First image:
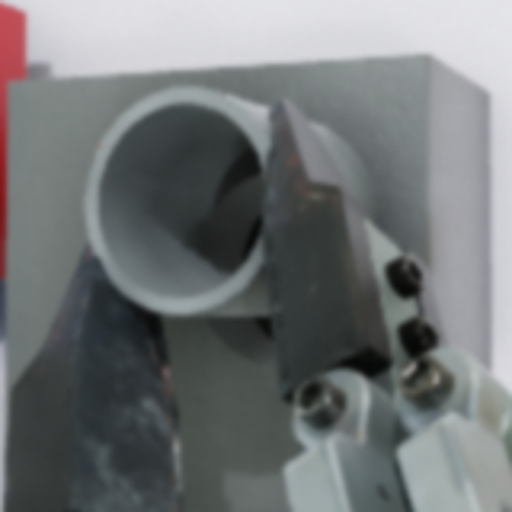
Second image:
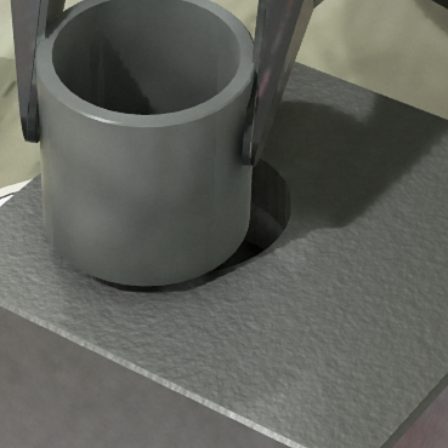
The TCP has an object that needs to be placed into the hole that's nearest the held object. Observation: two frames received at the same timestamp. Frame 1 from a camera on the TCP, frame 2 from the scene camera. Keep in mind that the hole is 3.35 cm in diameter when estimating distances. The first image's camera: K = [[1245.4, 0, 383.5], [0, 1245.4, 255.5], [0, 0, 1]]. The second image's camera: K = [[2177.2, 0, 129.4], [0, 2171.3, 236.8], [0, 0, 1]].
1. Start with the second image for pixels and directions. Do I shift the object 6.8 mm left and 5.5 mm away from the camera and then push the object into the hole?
No. That move goes the wrong way. Swing the object's tail end 3 degrees left and 4 degrees away from the camera, pivoting on its leading end. Shift the object 6.8 mm right and 5.5 mm away from the camera. Then push it straight in.
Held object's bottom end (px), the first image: (285, 217)
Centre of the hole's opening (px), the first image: (282, 268)
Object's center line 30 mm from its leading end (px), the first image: (190, 202)
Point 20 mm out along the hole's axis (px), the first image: (231, 266)
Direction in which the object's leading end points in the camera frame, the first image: [0.39, 0.05, 0.92]
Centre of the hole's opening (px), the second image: (188, 205)
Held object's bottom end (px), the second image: (146, 214)
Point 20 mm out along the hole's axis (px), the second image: (183, 107)
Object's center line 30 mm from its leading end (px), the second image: (146, 69)
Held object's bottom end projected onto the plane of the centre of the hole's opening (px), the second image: (147, 229)
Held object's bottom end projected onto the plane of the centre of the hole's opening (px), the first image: (292, 218)
